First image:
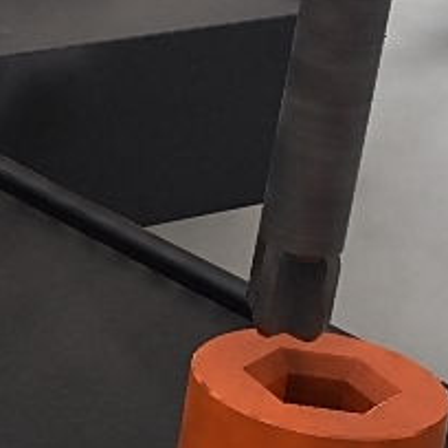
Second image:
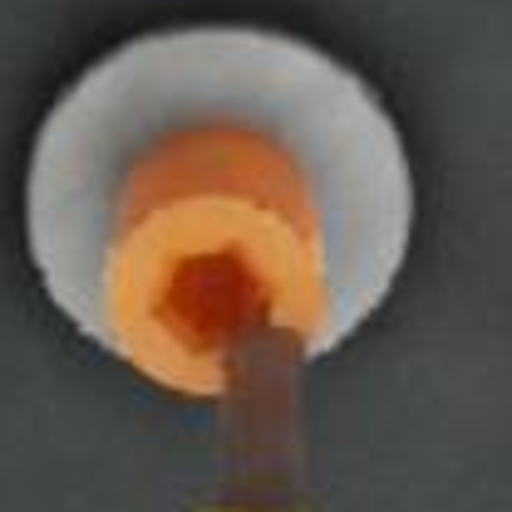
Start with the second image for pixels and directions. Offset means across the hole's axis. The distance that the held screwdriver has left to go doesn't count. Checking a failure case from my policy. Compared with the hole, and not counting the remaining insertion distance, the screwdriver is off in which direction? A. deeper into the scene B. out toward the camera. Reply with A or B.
A
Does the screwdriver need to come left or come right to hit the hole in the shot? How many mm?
Left, 6.2 mm
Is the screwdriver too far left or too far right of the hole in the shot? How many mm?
Right, 6.2 mm
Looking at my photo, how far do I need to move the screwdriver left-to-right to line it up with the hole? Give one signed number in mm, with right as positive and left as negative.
-6.2 mm
